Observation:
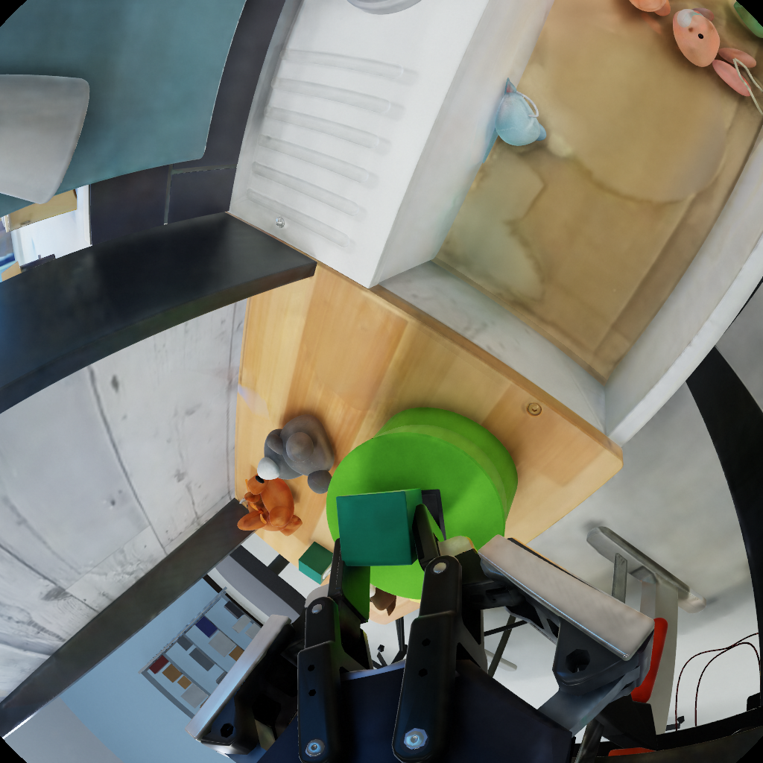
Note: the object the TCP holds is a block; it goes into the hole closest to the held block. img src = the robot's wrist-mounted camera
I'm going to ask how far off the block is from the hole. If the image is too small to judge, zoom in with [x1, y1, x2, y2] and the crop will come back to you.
[320, 440, 470, 590]
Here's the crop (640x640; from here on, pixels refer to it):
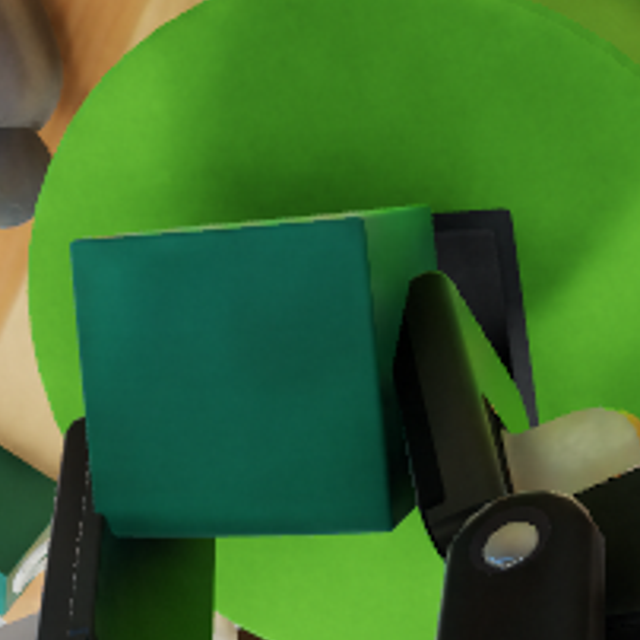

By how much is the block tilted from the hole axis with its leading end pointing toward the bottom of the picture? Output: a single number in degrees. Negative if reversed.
17

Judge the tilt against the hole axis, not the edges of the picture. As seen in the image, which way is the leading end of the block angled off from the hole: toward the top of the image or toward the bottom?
bottom

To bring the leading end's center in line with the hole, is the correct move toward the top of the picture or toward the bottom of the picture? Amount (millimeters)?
down, 3.9 mm

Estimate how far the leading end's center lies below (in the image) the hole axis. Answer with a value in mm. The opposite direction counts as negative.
-3.9

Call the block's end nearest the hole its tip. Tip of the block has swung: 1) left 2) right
1

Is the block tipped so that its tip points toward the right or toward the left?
Its tip points toward the left.

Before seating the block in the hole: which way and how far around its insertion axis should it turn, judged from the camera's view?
clockwise 2°

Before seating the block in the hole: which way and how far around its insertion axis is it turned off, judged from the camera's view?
counterclockwise 2°

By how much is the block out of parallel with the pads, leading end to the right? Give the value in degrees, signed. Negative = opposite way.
3

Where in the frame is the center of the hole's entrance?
(380, 360)

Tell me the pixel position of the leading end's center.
(315, 347)

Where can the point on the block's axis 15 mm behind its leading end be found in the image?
(272, 365)

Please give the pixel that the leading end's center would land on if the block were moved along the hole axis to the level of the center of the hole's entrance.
(335, 323)

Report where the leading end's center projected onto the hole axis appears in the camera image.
(361, 386)

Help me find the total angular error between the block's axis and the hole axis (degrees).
17 deg
